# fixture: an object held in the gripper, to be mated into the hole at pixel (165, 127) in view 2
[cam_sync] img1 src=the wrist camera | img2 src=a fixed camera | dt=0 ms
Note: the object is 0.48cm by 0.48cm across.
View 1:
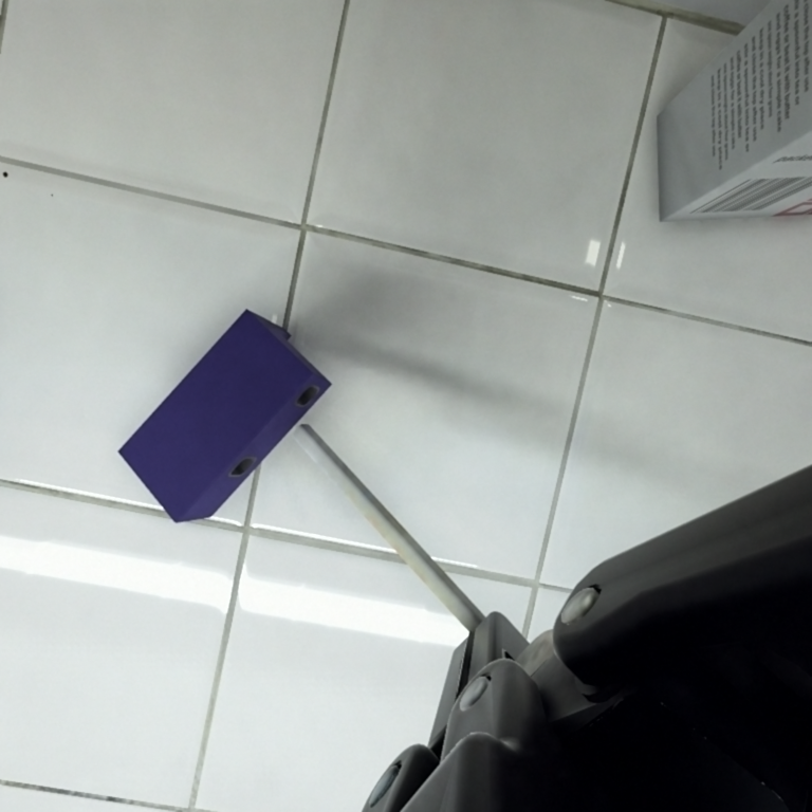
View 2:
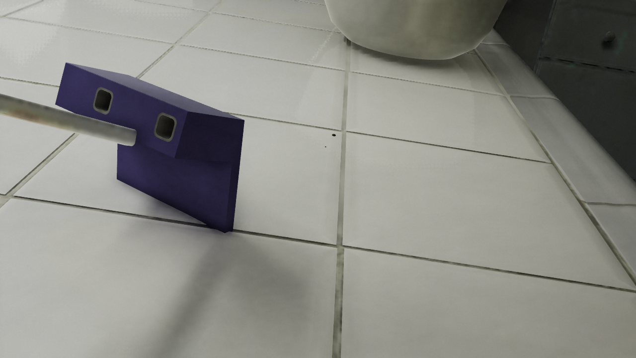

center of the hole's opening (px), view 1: (307, 396)
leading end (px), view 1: (300, 430)
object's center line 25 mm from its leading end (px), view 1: (358, 493)
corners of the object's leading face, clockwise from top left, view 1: (299, 423), (310, 424), (301, 436), (290, 437)
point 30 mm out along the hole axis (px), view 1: (386, 474)
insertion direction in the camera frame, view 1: [-0.71, -0.66, 0.24]
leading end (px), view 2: (129, 137)
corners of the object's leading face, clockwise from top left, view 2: (124, 128), (137, 129), (134, 146), (121, 144)
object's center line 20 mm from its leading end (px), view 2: (75, 123)
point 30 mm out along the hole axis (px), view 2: (80, 117)
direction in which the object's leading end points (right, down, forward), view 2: [0.44, 0.12, 0.89]
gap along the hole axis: 0.0027 m
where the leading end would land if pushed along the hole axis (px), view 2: (136, 137)
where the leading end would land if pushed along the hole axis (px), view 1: (294, 424)
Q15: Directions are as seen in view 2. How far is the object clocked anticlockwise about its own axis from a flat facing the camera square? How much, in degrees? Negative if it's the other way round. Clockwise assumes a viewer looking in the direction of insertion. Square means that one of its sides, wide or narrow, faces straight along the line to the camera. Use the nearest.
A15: 6
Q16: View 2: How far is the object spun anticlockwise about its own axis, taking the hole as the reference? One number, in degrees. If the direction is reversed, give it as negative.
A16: 13
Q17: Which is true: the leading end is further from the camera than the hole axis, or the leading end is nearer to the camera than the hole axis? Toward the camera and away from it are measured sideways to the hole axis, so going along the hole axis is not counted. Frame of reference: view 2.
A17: further
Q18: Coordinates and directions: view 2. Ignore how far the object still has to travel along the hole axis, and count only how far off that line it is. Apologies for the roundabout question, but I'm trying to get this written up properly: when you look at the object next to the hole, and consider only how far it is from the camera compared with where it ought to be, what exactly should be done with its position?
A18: Move it closer to the camera
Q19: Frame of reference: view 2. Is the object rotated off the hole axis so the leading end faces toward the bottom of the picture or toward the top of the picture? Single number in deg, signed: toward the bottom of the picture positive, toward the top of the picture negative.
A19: 7
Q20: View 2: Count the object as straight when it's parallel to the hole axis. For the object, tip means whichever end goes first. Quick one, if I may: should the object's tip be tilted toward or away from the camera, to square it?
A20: Toward
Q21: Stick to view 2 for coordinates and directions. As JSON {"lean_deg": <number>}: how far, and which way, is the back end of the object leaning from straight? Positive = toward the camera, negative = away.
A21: {"lean_deg": 2}
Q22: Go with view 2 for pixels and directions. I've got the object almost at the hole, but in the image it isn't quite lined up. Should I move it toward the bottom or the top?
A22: top
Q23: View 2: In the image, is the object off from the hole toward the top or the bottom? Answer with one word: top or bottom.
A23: bottom
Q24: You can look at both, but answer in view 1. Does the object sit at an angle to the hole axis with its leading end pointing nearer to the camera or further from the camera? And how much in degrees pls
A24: 7° further
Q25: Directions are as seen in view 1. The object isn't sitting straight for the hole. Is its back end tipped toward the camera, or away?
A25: Toward
